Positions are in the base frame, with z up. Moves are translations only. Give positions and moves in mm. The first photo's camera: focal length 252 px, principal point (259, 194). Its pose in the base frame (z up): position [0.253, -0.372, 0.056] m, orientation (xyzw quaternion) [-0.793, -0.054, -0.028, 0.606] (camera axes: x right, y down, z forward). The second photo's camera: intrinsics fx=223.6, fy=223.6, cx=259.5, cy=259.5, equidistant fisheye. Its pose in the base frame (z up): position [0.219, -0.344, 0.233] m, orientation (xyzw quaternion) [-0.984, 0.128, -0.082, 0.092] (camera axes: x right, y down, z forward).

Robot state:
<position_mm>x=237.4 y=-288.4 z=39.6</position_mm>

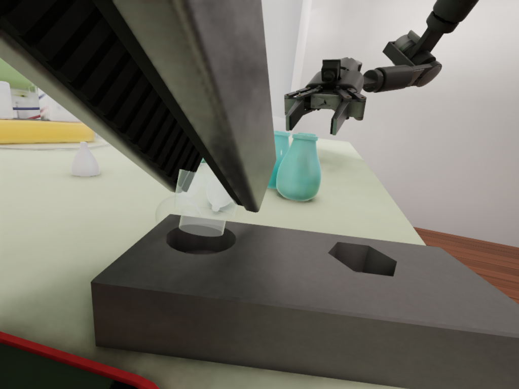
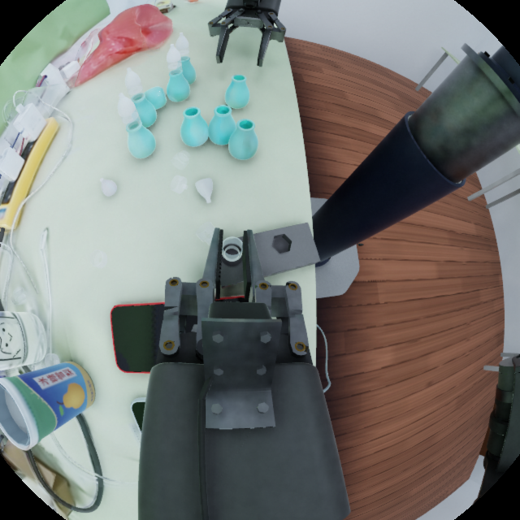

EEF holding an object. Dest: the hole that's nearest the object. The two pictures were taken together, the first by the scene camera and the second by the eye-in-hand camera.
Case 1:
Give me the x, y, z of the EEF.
x=237.4 y=-288.4 z=39.6
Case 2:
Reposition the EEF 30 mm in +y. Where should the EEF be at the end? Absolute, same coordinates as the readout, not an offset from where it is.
x=237.4 y=-258.4 z=39.6
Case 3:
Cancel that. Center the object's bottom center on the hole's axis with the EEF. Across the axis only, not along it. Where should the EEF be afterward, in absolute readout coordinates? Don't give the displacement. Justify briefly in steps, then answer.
Now at x=237.4 y=-288.4 z=39.6
Move by x=0.3 y=0.1 z=0.0
x: 237.4 + 0.3 = 237.7
y: -288.4 + 0.1 = -288.3
z: 39.6 + 0.0 = 39.6
So: x=237.7 y=-288.3 z=39.6
